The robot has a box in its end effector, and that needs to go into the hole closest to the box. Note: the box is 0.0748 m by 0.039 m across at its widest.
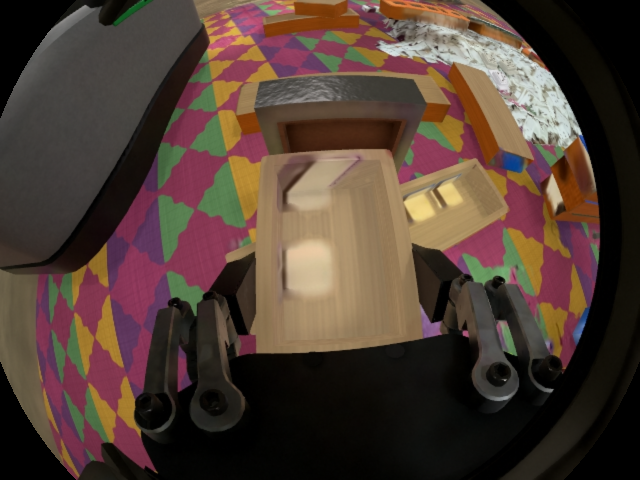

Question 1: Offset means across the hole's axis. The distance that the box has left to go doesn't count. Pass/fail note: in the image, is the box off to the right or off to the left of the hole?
Off to the left
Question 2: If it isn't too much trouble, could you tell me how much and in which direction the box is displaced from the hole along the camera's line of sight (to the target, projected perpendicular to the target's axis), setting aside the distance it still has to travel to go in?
6 mm toward the camera
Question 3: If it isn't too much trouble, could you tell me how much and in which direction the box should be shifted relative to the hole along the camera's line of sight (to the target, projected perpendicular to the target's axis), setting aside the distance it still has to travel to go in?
6 mm away from the camera
